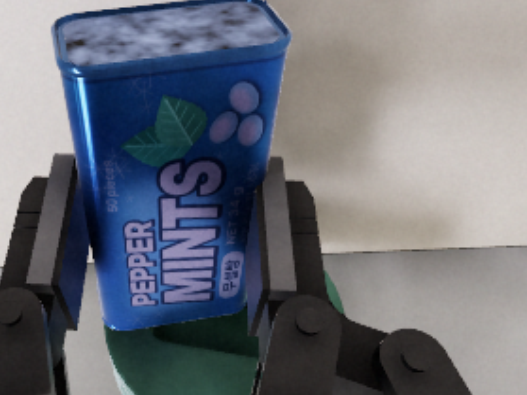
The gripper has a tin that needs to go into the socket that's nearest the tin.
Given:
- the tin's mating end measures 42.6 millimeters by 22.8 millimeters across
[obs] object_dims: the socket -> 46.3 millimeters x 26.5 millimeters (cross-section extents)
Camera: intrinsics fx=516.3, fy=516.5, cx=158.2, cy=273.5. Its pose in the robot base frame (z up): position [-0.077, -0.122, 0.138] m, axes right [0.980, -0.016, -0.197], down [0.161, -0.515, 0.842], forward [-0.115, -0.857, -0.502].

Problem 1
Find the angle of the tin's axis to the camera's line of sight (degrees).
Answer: 38.7°

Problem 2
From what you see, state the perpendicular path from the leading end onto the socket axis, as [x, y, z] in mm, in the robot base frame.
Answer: [16.6, 0.0, -3.0]

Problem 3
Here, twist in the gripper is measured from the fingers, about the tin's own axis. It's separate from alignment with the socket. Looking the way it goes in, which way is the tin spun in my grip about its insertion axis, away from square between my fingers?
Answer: Counterclockwise

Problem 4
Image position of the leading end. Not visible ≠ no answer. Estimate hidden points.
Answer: (170, 292)

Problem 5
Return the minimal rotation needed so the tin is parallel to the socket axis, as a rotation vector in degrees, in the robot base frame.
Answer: [10, 0, -1]

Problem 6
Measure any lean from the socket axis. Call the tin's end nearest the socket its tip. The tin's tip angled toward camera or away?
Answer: toward

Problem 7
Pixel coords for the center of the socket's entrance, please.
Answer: (224, 312)

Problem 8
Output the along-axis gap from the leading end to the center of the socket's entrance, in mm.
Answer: 13 mm

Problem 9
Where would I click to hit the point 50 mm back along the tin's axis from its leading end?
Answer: (173, 151)

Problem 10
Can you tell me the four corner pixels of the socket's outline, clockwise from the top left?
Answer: (160, 266), (300, 288), (295, 365), (143, 338)

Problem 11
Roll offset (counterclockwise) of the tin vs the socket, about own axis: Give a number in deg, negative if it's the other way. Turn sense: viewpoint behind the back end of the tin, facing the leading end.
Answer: 22.1

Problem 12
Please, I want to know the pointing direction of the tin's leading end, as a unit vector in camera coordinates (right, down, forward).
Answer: [0.01, 0.65, 0.76]

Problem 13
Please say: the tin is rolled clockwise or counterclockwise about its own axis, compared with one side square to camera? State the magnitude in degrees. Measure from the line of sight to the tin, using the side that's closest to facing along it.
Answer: counterclockwise, 12.5°

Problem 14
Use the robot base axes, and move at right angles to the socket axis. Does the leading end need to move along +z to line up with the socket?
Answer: no

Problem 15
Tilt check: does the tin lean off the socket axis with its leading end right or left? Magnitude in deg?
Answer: right, 0.7°

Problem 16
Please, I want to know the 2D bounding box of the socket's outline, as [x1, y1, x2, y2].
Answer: [143, 266, 300, 365]

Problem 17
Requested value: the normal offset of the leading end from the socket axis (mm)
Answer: 17 mm
